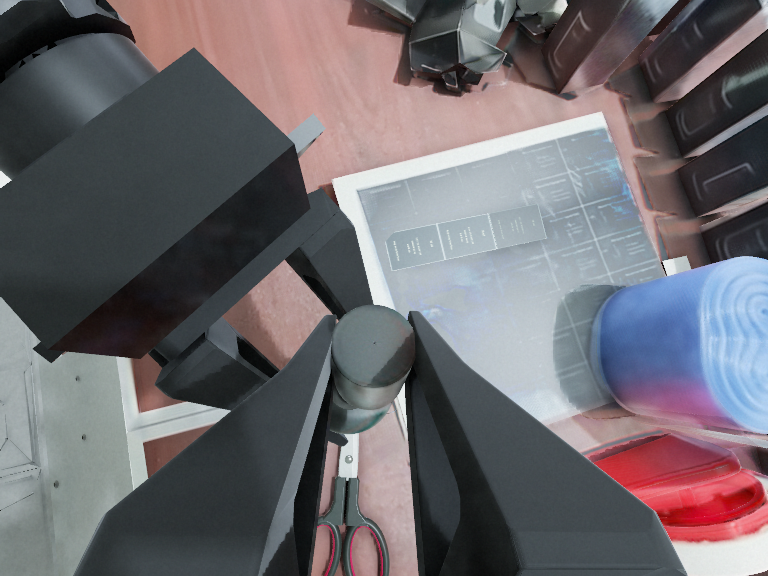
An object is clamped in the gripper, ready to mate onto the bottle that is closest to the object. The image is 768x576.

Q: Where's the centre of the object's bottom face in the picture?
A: x=369, y=374
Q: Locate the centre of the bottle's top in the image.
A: x=351, y=389
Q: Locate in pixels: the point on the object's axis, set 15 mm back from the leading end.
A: x=371, y=359
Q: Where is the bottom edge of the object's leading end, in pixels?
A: x=369, y=410
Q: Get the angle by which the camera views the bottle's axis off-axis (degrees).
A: 3
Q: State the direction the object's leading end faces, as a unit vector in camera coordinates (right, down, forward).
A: [-0.07, 0.45, 0.89]
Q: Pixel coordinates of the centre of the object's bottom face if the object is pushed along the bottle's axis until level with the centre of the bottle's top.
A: x=368, y=374
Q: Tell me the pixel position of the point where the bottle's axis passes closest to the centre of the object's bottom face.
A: x=351, y=390
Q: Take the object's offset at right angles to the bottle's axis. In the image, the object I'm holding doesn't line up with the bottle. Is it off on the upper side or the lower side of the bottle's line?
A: upper
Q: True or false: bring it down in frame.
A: True
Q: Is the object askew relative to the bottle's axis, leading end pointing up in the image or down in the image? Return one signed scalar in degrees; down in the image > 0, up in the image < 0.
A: 16
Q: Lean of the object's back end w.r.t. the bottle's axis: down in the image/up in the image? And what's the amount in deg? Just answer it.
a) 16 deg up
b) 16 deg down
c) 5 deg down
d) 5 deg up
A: a
